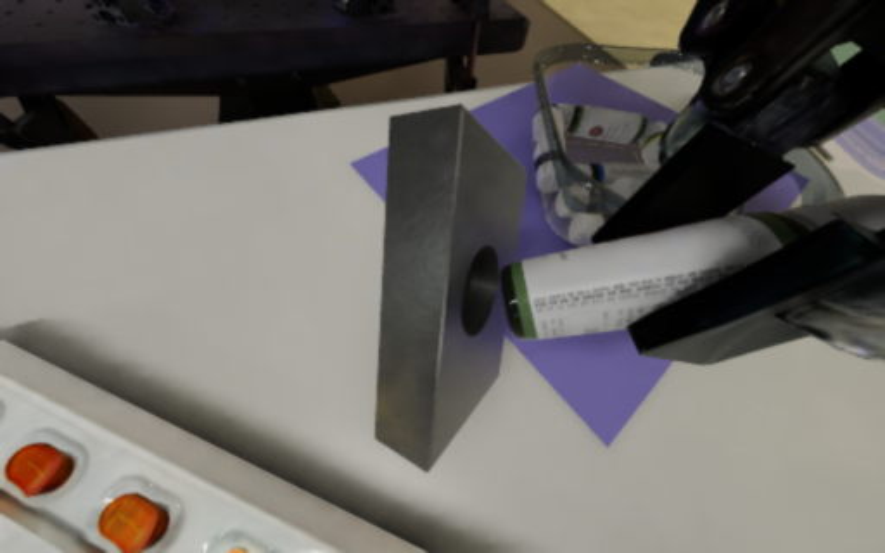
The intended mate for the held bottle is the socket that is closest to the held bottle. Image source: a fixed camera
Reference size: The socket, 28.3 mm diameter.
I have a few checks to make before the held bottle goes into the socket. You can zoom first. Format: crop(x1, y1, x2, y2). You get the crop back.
crop(440, 123, 870, 553)
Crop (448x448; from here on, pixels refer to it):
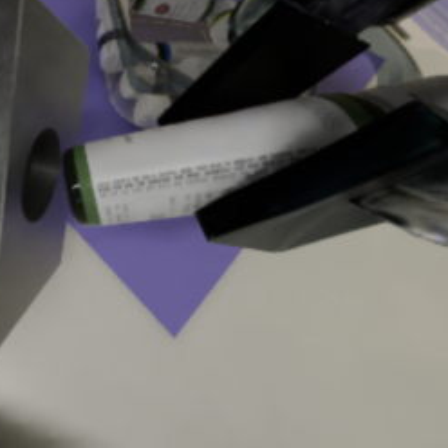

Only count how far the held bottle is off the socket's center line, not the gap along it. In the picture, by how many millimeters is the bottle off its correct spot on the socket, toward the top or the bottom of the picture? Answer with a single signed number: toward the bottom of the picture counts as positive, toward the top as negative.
+1.9 mm

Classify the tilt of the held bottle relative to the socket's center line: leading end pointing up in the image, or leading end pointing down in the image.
Down

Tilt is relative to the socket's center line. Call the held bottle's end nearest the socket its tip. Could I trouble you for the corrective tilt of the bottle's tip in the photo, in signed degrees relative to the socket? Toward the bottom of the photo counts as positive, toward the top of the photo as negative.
-23°

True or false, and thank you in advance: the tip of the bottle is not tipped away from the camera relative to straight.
True

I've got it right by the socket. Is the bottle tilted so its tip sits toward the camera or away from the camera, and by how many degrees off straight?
Tip toward the camera, 9°
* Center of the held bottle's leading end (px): (69, 187)
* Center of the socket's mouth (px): (43, 175)
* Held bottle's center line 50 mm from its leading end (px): (277, 152)
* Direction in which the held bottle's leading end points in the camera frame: [-0.93, 0.20, 0.31]
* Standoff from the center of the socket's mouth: 6.7 mm
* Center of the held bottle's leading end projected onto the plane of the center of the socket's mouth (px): (48, 182)
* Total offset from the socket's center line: 5.7 mm
